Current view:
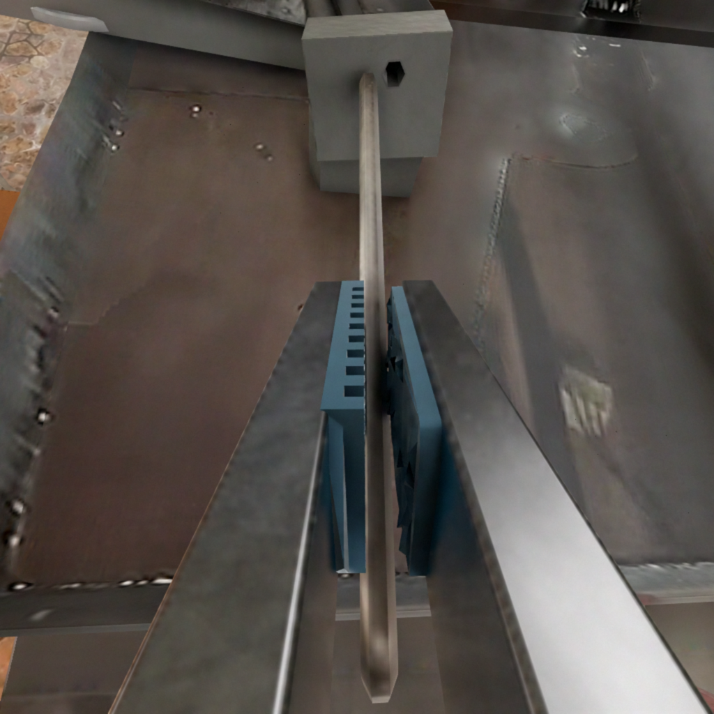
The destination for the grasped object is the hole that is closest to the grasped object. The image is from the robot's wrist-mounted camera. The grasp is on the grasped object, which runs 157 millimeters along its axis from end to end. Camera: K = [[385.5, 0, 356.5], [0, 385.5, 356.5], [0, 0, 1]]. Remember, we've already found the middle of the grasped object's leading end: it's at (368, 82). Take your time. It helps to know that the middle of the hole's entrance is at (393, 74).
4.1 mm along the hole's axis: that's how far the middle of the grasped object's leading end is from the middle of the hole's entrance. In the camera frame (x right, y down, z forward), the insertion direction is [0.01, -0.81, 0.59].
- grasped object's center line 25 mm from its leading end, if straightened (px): (368, 117)
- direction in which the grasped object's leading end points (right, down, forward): [0.00, -0.90, 0.45]
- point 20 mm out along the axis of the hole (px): (396, 100)
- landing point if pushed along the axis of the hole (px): (368, 77)
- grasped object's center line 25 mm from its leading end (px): (369, 132)
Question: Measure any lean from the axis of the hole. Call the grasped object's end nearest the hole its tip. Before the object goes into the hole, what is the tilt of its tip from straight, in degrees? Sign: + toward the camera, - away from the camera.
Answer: +9°
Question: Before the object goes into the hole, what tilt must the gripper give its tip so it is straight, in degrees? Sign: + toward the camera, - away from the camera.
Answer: -9°
